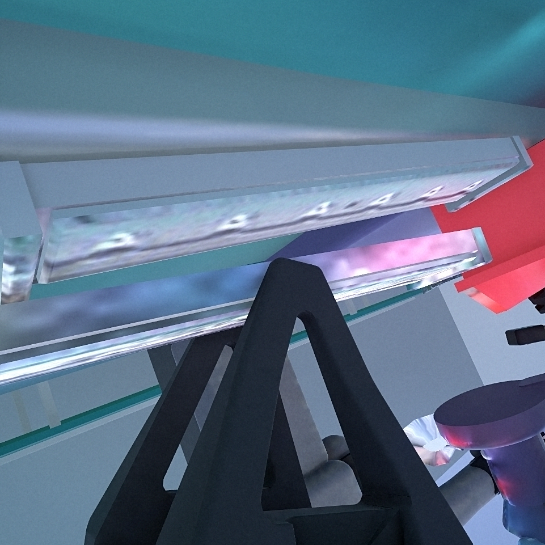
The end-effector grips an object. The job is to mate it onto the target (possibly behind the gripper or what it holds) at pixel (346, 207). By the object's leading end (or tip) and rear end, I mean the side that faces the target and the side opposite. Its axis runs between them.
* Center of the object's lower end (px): (252, 279)
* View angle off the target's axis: 76°
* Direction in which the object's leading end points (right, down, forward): [-0.29, -0.95, 0.14]
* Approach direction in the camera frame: [-0.38, -0.91, 0.14]
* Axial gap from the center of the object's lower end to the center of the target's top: 9.7 mm
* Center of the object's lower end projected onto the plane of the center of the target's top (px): (240, 250)
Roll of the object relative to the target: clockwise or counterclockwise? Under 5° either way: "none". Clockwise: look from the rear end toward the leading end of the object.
none
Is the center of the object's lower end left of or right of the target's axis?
Left
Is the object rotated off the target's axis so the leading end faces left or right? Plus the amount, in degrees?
5° right
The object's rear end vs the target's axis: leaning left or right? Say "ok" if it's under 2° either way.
Left
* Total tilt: 5°
